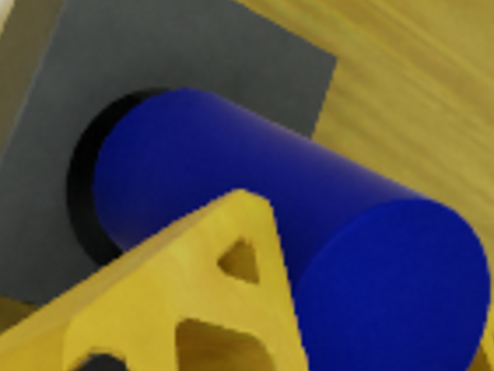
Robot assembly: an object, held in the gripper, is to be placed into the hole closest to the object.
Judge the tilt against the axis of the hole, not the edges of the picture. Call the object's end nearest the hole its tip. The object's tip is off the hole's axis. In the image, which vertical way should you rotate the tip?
Down
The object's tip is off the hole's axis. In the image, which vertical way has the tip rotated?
Up
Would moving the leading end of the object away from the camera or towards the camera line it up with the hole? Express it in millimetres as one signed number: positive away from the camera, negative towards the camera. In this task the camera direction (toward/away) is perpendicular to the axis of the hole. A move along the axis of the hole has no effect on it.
-0.5
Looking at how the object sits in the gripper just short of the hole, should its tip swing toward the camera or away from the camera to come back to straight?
Its tip should swing 2° toward the camera.
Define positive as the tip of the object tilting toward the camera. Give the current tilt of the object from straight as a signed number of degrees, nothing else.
-2
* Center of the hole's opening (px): (159, 185)
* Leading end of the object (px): (178, 175)
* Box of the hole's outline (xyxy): [65, 88, 241, 283]
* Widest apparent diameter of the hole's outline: 197 px
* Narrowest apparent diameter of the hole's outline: 174 px
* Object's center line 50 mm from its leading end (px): (353, 297)
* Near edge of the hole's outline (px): (66, 173)
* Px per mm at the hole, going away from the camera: 5.5
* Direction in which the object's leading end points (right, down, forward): [-0.52, -0.21, 0.83]
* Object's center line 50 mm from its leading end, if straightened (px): (385, 201)
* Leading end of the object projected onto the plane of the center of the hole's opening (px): (163, 173)
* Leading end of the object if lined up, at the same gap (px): (173, 188)
